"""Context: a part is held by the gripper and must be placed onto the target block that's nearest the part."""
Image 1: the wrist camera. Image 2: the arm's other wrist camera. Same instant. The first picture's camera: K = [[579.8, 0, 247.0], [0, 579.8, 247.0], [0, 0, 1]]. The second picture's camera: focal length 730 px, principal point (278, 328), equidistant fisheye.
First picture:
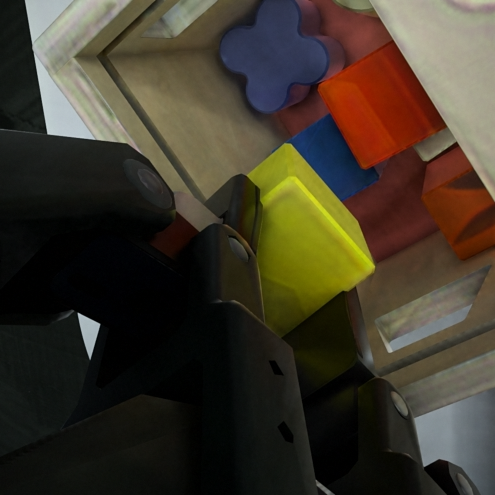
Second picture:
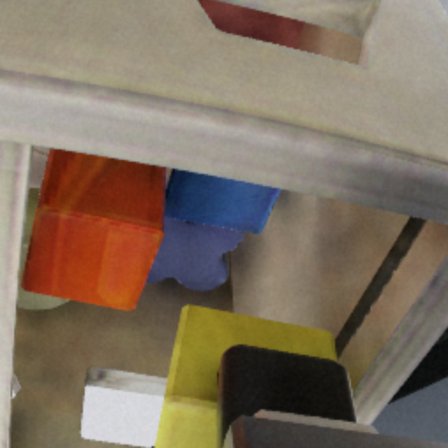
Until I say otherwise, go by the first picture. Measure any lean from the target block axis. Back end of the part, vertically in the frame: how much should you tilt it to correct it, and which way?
5.3°, up
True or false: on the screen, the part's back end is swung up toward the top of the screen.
False
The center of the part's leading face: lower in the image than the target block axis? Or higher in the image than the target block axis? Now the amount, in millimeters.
2 mm lower
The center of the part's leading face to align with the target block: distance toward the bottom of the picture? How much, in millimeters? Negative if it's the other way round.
-2
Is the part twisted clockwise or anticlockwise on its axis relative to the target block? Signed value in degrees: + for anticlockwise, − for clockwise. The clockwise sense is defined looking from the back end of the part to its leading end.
+5.5
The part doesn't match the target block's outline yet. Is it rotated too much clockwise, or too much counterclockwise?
It's rotated too much counterclockwise.
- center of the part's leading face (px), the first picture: (281, 217)
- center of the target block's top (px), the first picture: (323, 165)
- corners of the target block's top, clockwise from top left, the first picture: (268, 152), (336, 107), (381, 179), (311, 219)
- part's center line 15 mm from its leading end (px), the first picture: (282, 241)
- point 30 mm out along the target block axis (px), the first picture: (305, 184)
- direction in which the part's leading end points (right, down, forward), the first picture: [0.03, -0.43, 0.90]
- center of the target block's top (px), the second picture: (225, 187)
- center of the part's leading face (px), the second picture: (243, 374)
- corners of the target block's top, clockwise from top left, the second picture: (184, 132), (298, 157), (260, 237), (156, 217)
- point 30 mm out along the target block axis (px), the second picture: (229, 272)
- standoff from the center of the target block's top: 60 mm
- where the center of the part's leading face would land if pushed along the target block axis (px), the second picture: (231, 183)
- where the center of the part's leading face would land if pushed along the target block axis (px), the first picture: (323, 171)
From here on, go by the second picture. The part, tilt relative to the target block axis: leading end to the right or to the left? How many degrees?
5.0° right
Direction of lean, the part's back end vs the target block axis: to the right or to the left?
left
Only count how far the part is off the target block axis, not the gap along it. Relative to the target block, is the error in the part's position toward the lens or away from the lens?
Toward the lens
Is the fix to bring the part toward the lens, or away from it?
Away from the lens, 1 mm.
